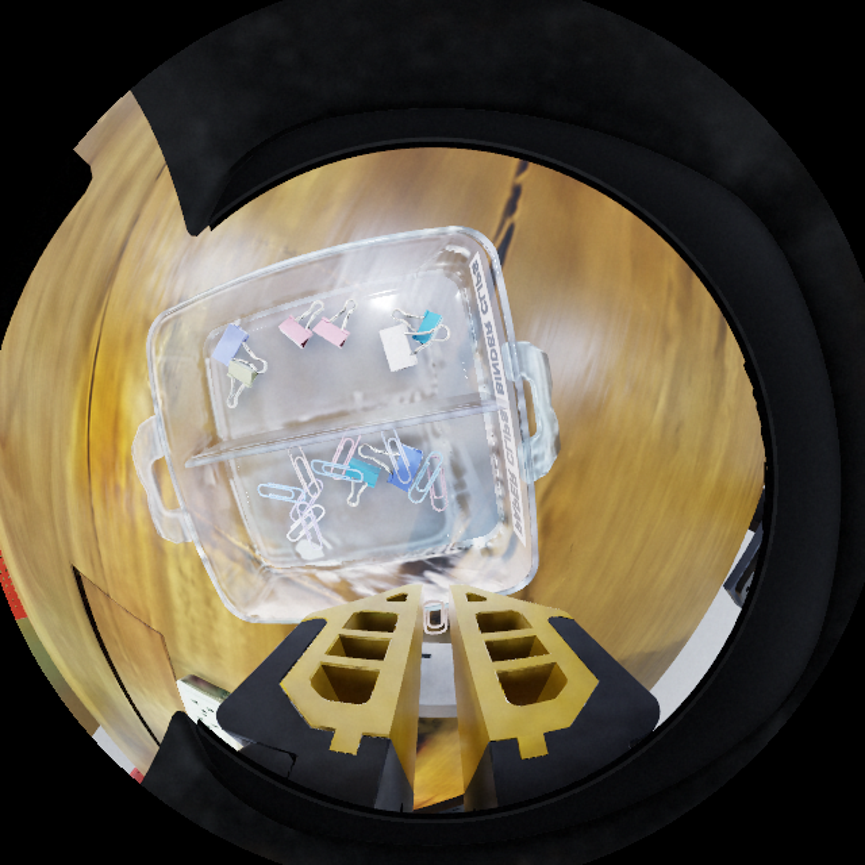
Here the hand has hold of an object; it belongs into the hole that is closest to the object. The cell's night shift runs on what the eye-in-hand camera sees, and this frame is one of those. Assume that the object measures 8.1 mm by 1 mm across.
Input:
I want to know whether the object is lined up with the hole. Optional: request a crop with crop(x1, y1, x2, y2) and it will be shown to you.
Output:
crop(370, 560, 510, 700)
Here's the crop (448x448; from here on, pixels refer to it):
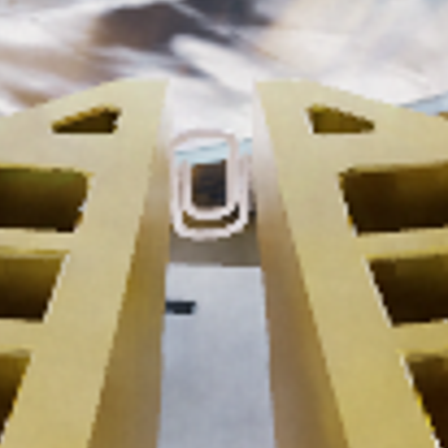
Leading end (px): [211, 235]
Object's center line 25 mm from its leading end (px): [208, 147]
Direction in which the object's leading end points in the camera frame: [0.02, 0.83, 0.55]
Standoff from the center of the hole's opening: 0.0327 m
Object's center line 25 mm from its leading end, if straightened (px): [241, 132]
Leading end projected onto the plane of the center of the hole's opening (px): [184, 323]
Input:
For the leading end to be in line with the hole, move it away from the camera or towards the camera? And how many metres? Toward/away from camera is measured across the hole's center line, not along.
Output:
Away, 0.0019 m
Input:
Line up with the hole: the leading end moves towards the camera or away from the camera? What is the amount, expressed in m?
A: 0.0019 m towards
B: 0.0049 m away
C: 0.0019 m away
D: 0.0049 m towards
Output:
C
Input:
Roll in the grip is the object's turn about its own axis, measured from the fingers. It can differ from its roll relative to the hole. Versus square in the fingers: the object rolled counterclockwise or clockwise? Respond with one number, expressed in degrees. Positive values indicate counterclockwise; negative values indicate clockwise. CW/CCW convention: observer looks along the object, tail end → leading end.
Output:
6
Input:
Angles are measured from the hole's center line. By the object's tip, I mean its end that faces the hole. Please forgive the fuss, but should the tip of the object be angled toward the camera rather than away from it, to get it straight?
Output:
Yes
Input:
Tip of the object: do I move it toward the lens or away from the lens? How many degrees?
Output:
Toward the lens, 5°
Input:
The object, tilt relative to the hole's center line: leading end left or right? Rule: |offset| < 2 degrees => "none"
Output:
Right
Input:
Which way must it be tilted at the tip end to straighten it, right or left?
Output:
left
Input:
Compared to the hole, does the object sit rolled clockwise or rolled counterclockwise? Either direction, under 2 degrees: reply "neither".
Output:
Counterclockwise
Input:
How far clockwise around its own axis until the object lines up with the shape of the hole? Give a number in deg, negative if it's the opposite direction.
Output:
6
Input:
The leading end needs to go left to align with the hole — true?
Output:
Yes
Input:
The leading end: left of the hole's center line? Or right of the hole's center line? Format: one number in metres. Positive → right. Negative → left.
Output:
0.0032
